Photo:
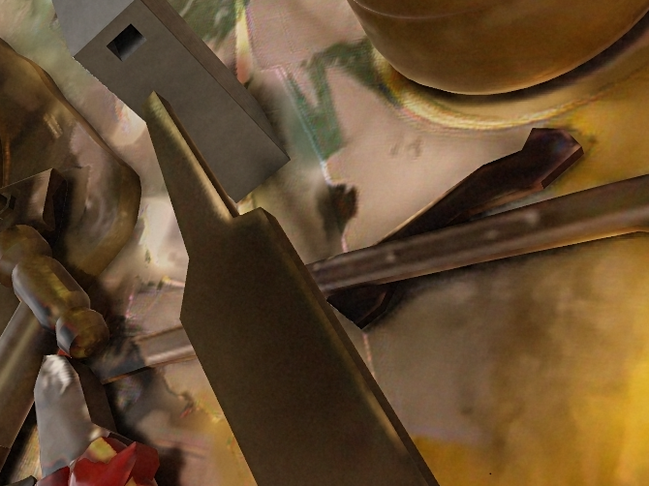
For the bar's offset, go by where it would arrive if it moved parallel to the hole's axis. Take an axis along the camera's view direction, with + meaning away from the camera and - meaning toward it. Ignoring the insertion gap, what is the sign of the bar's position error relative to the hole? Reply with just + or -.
+
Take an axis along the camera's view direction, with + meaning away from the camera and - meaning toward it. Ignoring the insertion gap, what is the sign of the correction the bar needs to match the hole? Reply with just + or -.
-
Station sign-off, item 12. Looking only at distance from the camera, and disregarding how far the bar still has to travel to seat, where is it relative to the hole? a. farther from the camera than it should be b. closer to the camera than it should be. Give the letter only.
a
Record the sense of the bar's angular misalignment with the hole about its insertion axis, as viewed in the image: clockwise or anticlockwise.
anticlockwise
